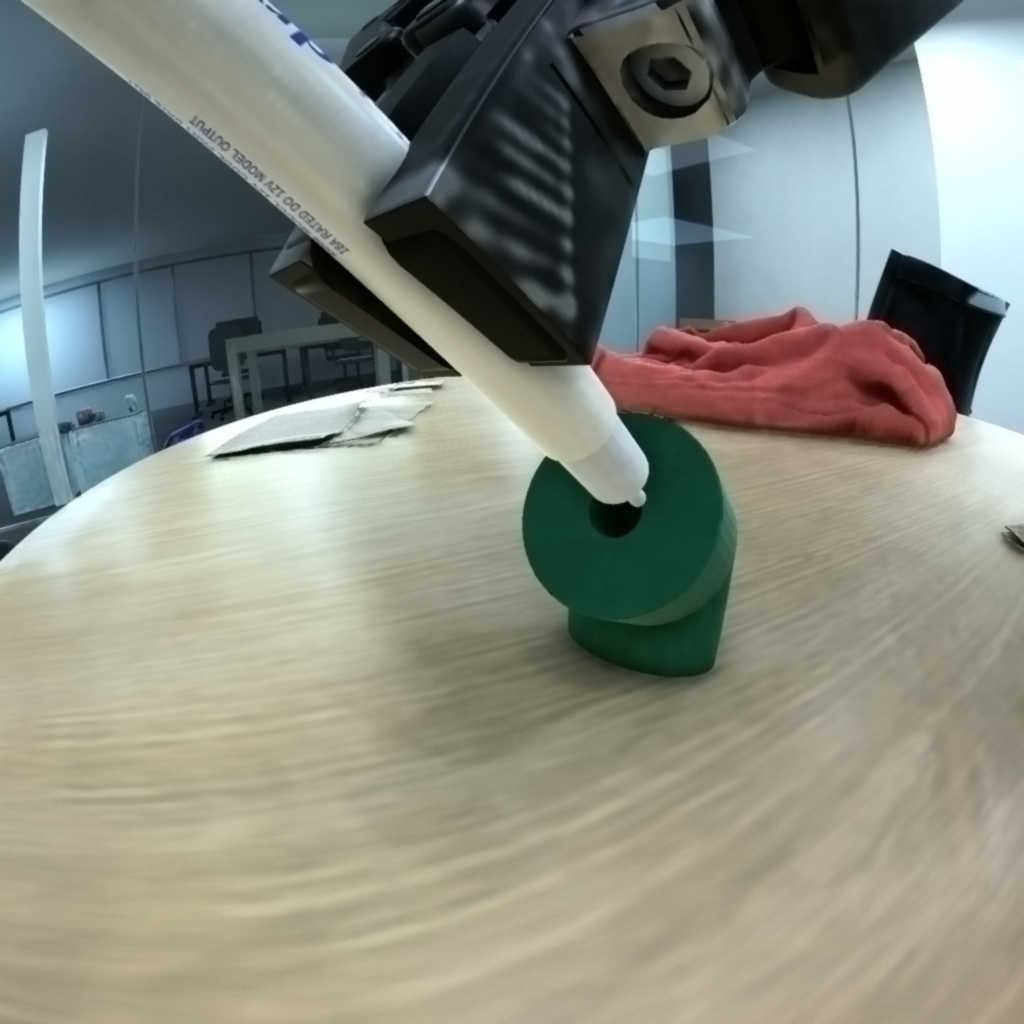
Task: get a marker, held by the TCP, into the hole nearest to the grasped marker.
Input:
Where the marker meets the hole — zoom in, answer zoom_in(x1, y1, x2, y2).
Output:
zoom_in(560, 380, 790, 610)
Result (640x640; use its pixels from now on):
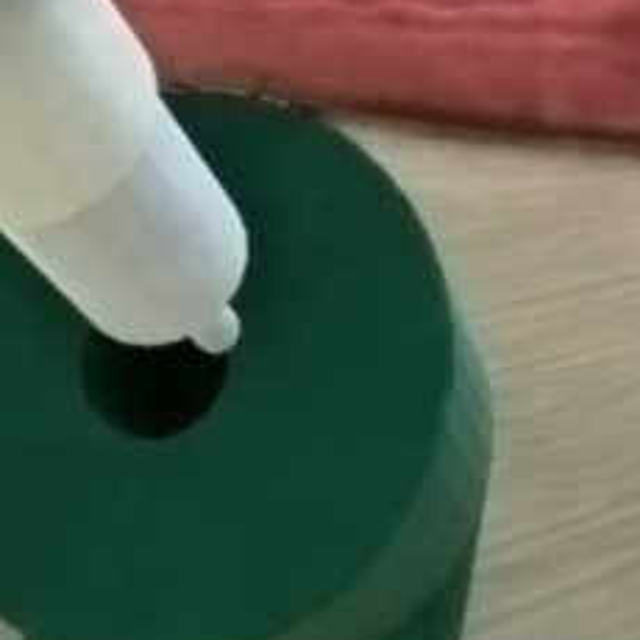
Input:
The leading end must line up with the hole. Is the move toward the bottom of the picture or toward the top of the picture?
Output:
Up
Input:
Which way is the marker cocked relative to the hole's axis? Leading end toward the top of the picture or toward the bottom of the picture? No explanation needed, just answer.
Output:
Down
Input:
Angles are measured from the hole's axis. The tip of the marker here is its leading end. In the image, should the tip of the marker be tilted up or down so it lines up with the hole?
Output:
up
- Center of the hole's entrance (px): (152, 361)
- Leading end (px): (223, 338)
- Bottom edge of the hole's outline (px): (157, 438)
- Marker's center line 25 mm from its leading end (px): (42, 118)
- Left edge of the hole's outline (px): (79, 373)
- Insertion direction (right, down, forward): [0.51, 0.25, 0.82]
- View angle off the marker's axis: 30°
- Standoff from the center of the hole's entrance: 7.1 mm
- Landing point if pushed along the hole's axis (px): (255, 368)
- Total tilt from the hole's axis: 8°
